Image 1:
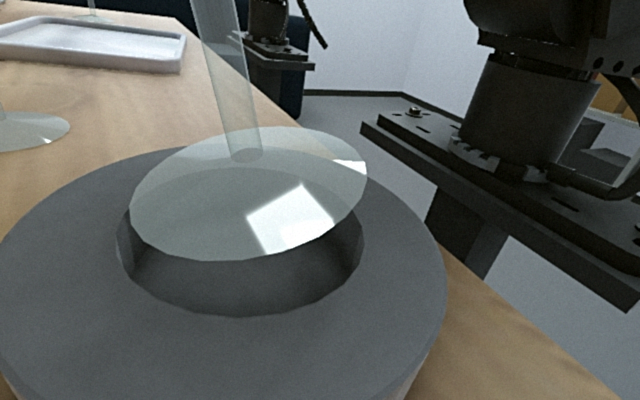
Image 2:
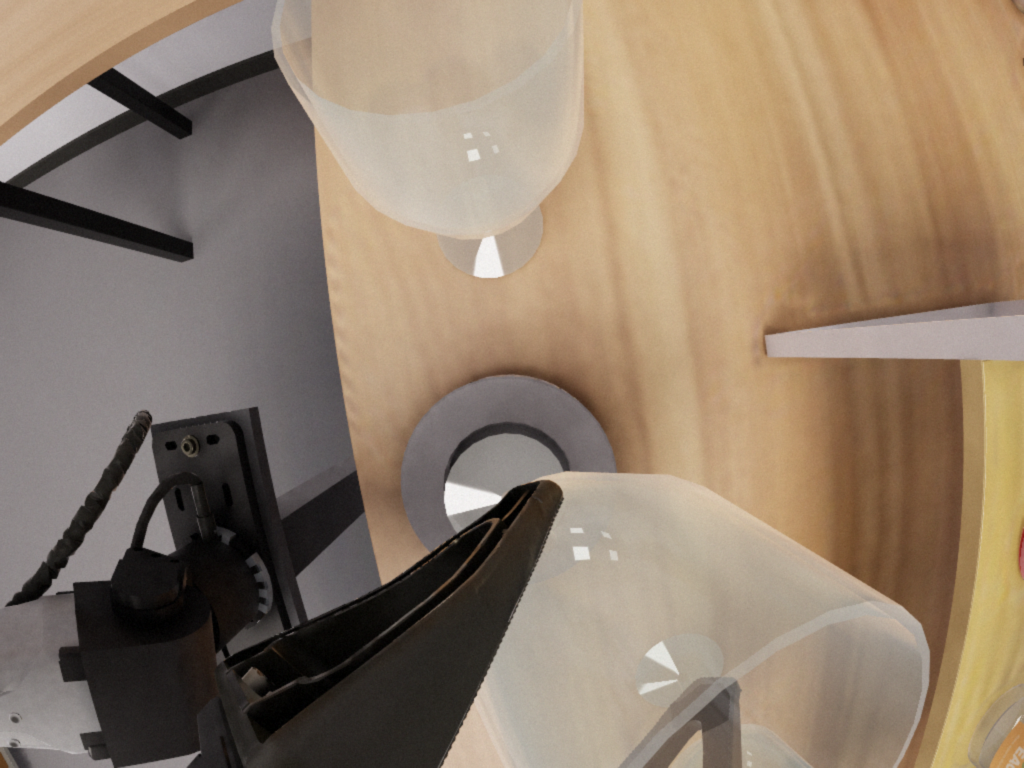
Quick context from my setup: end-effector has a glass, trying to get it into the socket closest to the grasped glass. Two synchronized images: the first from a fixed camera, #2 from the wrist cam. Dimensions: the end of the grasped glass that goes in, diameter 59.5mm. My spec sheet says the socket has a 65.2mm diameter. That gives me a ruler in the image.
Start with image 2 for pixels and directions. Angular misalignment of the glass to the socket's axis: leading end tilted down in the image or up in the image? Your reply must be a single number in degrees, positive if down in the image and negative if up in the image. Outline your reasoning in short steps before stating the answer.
Leading end at (507, 495)
50 mm back along its center line: (532, 525)
If it were straight, that would be at (502, 528)
The difference has a component of 2.5 px up in the image
At about 2.44 px/mm, that's 2.5 / 2.44 = 1.0 mm
Its rear end leans asin(1.0 / 50) = 1° that way, so its leading end points down in the image
Answer: 1
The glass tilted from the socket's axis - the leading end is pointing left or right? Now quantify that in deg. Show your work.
Leading end at (507, 495)
50 mm back along its center line: (532, 525)
If it were straight, that would be at (502, 528)
The difference has a component of 30.0 px right
At about 2.6 px/mm, that's 30.0 / 2.6 = 11.5 mm
Its rear end leans asin(11.5 / 50) = 13° that way, so its leading end points left
Answer: Left, 13 deg
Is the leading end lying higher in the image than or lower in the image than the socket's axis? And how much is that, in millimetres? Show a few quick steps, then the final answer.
Leading end at (507, 495), socket at (508, 486)
Gap along the axis ≈ 14.0 mm
Pushed straight in, it lands at (508, 488)
Its miss has a component of 1.7 px down in the image
Scale that way ≈ 1.92 px/mm
Offset = 1.7 / 1.92 = 0.9 mm
Answer: Lower, 0.9 mm
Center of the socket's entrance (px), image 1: (250, 220)
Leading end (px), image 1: (252, 175)
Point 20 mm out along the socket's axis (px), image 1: (253, 155)
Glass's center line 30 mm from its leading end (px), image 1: (224, 53)
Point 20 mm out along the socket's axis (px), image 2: (506, 496)
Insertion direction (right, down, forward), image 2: [0.03, -0.05, 1.00]
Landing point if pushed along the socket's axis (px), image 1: (250, 218)
